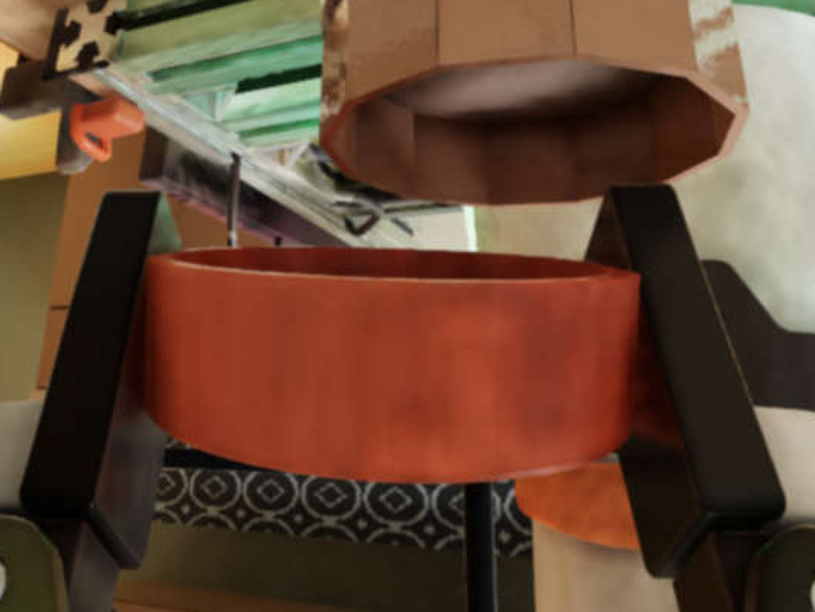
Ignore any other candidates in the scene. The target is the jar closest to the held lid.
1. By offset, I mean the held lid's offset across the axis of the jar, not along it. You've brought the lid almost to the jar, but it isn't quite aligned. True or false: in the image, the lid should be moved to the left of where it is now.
False

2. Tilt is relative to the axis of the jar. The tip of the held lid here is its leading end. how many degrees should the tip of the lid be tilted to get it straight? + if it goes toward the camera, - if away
-17°

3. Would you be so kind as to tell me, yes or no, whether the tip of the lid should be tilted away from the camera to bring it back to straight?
Yes

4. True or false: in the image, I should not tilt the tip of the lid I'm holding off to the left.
False
